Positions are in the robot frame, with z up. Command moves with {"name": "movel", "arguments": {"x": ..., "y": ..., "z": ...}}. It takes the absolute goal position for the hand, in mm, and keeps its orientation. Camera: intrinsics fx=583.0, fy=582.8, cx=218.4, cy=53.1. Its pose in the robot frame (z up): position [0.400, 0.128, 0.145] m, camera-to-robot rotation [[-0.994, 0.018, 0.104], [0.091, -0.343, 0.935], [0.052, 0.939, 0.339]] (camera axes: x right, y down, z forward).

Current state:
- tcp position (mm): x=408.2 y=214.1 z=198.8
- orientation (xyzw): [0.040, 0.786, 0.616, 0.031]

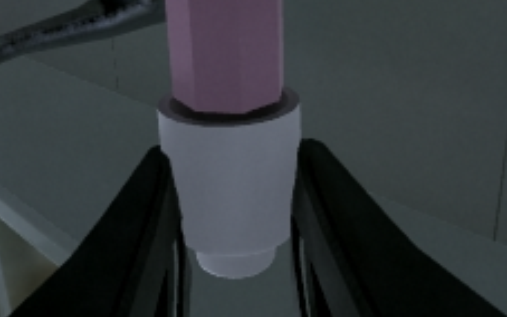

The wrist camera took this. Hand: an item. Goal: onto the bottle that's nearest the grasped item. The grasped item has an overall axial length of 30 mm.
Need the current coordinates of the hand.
x=408.2 y=214.1 z=198.8
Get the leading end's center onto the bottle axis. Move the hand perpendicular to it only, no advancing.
{"name": "movel", "arguments": {"x": 407.9, "y": 214.1, "z": 198.8}}
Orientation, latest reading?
[0.040, 0.786, 0.616, 0.031]
